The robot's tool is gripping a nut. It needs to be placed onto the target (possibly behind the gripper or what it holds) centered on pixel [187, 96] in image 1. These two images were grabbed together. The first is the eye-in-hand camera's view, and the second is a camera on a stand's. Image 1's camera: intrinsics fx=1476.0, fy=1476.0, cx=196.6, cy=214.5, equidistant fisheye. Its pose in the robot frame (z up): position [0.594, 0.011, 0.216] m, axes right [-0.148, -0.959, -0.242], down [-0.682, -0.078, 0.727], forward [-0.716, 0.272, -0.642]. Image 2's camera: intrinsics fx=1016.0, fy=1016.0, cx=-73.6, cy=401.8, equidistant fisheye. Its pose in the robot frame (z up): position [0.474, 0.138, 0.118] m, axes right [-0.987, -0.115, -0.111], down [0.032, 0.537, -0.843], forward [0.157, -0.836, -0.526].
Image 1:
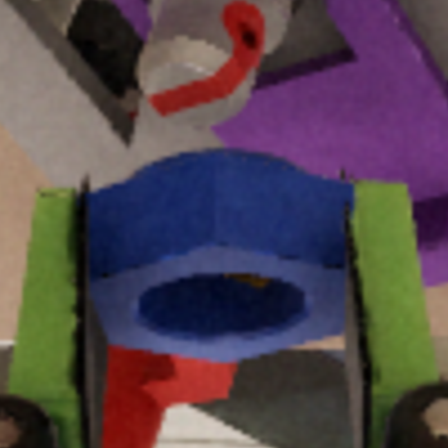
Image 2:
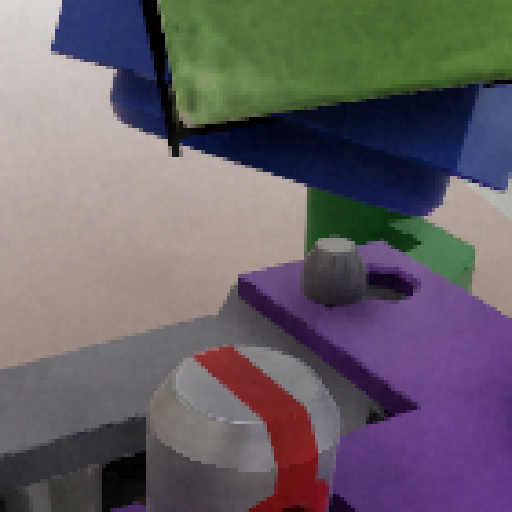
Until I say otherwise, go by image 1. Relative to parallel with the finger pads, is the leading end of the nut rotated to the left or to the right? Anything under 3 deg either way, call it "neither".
neither
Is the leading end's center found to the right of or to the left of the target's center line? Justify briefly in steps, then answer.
Leading end at (217, 195), target at (187, 96)
Gap along the axis ≈ 15.4 mm
Pushed straight on, it lands at (244, 114)
Its miss has a component of 59.7 px to the right
Scale that way ≈ 7.32 px/mm
Offset = 59.7 / 7.32 = 8.2 mm
Answer: right
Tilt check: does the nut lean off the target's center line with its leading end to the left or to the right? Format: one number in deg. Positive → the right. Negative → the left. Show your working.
Leading end at (217, 195)
10 mm back along its center line: (220, 266)
If it were straight, that would be at (199, 253)
The difference has a component of 24.5 px to the right
At about 7.93 px/mm, that's 24.5 / 7.93 = 3.1 mm
Its back end leans asin(3.1 / 10) = 18° that way, so its leading end points to the left
Answer: -18
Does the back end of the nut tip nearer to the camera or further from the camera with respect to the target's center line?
further
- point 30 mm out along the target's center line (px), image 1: (127, 260)
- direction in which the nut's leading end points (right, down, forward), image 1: [-0.02, -0.90, 0.44]
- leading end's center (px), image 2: (271, 164)
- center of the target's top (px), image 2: (246, 381)
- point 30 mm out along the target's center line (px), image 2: (254, 2)
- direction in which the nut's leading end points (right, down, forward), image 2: [-0.22, 0.91, 0.36]
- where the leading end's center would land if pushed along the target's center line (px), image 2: (264, 334)
